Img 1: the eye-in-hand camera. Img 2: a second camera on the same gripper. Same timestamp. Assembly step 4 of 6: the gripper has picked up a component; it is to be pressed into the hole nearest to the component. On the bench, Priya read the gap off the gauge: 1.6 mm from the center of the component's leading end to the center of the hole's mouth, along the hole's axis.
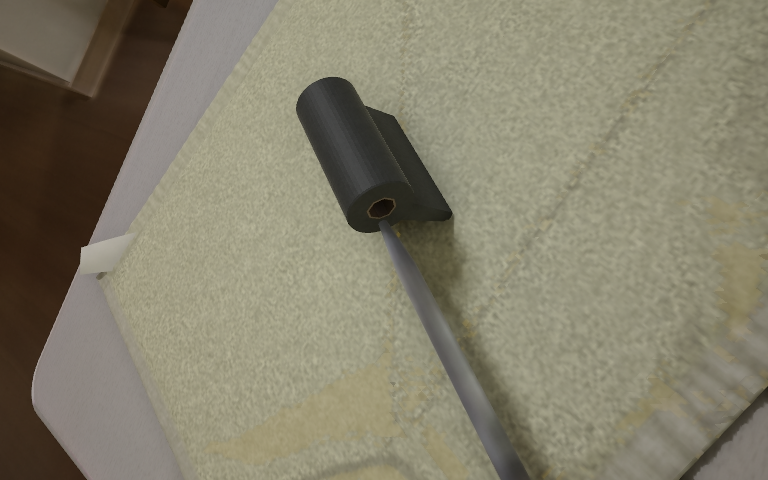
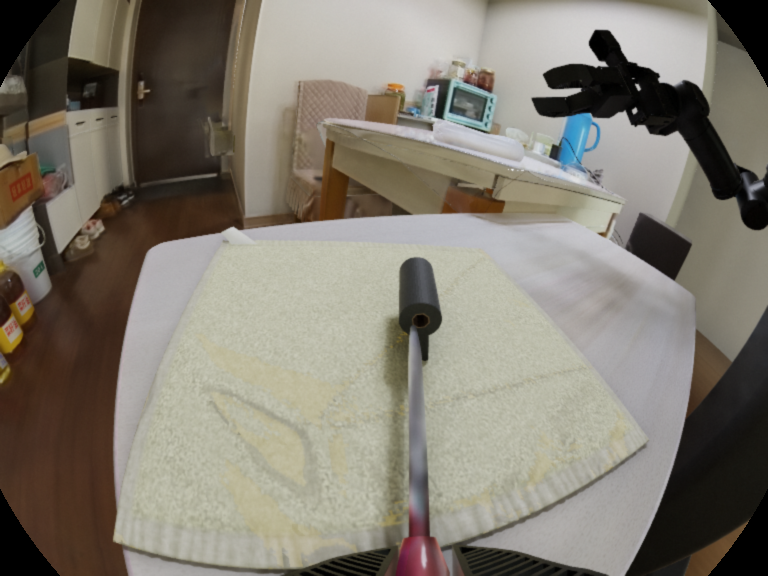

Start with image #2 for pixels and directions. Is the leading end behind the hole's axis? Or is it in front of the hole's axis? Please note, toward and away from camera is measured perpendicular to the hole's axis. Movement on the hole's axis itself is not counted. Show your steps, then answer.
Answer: Image #2: leading end at (413, 326), hole at (420, 320)
Image #1: leading end at (382, 222), hole at (381, 208)
Let g be the gap along the axis, d the offset away from image #2's camera, and s the offset to the right in image #2
s ≈ -3.7 mm
In image #2 it looks 2.6 mm out along the axis: 0.62 g + 0.79 d + 0.02 s = 2.6
In image #1 it looks -1.7 mm across the axis (right is positive): 0.6 d + 0.8 s = -1.7
Solving: g = 1.6 mm, d = 2.1 mm
=> behind
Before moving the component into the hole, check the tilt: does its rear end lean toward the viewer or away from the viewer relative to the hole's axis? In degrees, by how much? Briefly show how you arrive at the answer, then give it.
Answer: If it were straight, the component would be seen about 39° from end-on
It's seen about 39° from end-on
Its rear end leans 39 - 39 = 0°
=> 0°
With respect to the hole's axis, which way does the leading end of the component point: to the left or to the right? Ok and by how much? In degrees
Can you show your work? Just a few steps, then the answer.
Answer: Leading end at (413, 326)
50 mm back along its center line: (415, 412)
If it were straight, that would be at (416, 411)
The difference has a component of 1.3 px to the left
At about 2.75 px/mm, that's 1.3 / 2.75 = 0.5 mm
Its rear end leans asin(0.5 / 50) = 1° that way, so its leading end points to the right
=> right, 1°
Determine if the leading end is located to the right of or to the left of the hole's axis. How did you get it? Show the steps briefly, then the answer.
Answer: Leading end at (413, 326), hole at (420, 320)
Gap along the axis ≈ 1.6 mm
Pushed straight in, it lands at (413, 324)
Its miss has a component of 7.5 px to the left
Scale that way ≈ 2.04 px/mm
Offset = 7.5 / 2.04 = 3.7 mm
=> left
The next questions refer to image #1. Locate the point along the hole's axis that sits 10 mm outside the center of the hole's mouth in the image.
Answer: (394, 234)
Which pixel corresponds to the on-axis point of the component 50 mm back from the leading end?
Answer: (456, 368)
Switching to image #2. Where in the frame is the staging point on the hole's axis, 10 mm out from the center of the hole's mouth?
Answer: (421, 334)
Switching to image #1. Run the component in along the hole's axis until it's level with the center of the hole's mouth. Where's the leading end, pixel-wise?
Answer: (380, 218)
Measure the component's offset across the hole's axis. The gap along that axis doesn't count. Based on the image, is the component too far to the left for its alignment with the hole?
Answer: Yes
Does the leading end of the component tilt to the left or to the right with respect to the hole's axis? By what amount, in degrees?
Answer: 0°
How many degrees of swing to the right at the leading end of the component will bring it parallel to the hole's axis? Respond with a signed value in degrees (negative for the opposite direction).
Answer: 0
